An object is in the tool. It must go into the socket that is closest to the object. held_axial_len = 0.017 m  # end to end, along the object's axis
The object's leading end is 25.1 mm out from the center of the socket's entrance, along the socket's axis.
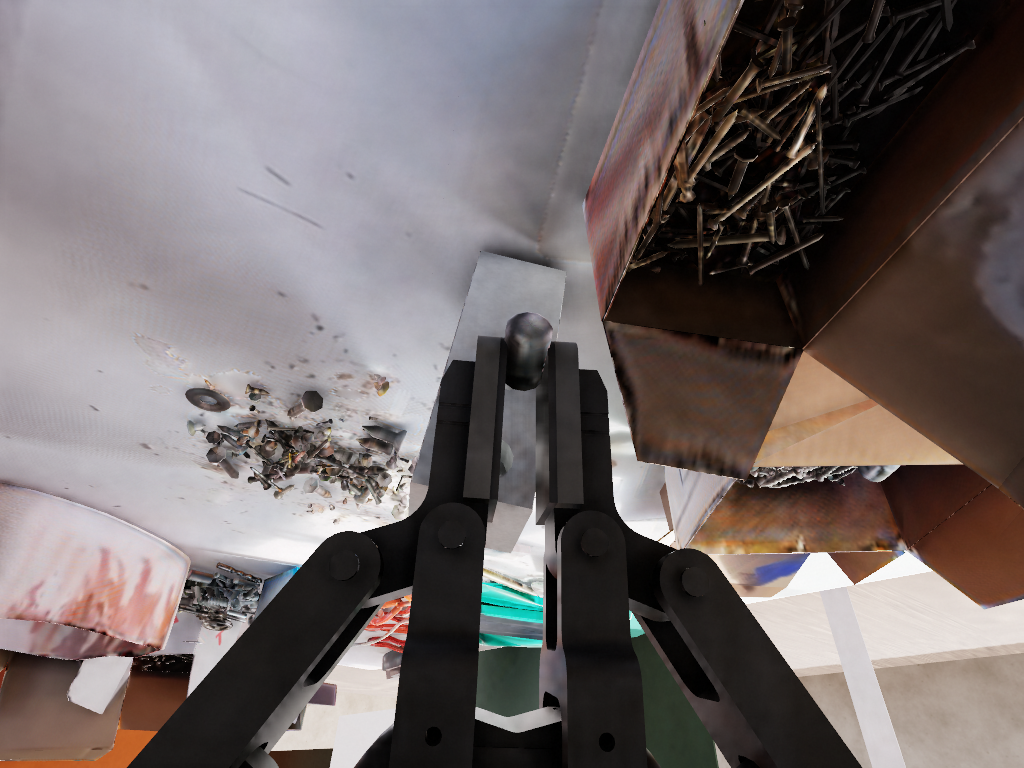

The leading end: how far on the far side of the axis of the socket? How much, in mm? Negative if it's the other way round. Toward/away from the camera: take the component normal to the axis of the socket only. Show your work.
Leading end at [522, 373], socket at [490, 456]
Gap along the axis ≈ 25.1 mm
Pushed straight in, it lands at [504, 427]
Its miss has a component of 31.6 px away from the camera
Scale that way ≈ 3.21 px/mm
Offset = 31.6 / 3.21 = 9.8 mm
=> 9.8
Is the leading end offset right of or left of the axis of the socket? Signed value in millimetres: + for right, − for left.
1.6
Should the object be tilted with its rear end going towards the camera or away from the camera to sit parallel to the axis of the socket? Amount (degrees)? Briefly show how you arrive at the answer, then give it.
If it were straight, the object would be seen about 39° from end-on
It's seen about 37° from end-on
Its rear end leans 39 - 37 = 2° towards the camera, so its leading end points away from the camera
=> away, 2 degrees
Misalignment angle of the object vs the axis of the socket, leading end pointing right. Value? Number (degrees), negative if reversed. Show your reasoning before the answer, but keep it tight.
Leading end at [522, 373]
10 mm back along its center line: [526, 346]
If it were straight, that would be at [530, 346]
The difference has a component of 3.8 px left
At about 4.49 px/mm, that's 3.8 / 4.49 = 0.8 mm
Its rear end leans asin(0.8 / 10) = 5° that way, so its leading end points right
=> 5
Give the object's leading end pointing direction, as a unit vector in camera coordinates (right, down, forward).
[-0.08, 0.58, 0.81]
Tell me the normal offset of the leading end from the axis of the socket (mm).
10.0 mm
